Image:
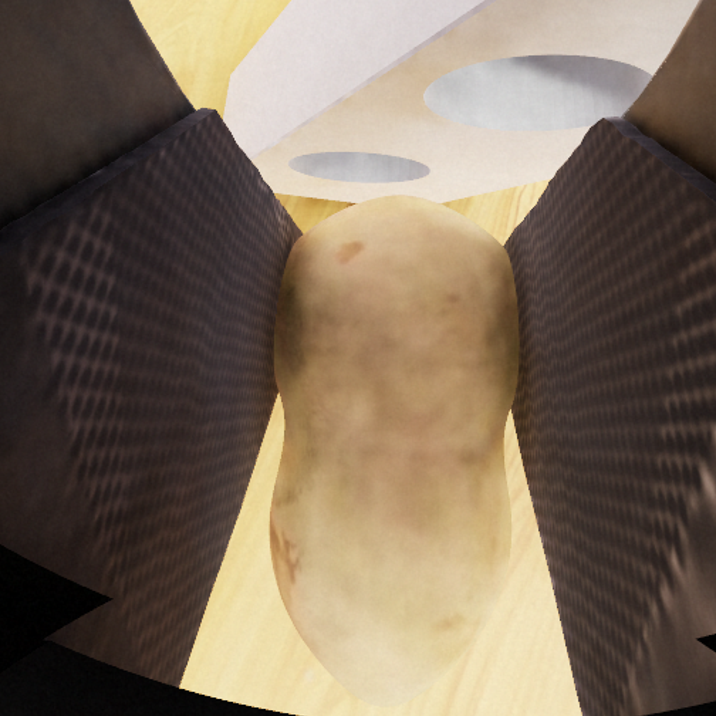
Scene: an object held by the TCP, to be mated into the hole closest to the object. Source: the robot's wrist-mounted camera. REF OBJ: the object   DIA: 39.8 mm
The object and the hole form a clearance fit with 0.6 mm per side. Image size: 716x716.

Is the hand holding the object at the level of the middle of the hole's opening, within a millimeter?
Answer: no
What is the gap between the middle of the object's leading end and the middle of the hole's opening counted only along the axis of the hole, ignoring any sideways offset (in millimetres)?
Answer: 18.4
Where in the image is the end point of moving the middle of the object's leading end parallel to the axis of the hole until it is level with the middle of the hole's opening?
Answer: [407, 91]
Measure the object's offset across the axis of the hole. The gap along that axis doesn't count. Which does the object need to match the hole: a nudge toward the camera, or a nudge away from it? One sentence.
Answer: It needs a nudge away from the camera.
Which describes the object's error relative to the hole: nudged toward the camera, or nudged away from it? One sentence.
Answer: It's nudged toward the camera.
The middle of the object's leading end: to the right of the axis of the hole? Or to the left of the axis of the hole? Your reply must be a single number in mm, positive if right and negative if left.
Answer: -23.1
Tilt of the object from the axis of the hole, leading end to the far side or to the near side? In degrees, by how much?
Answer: 0°
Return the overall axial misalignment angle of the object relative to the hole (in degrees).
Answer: 1
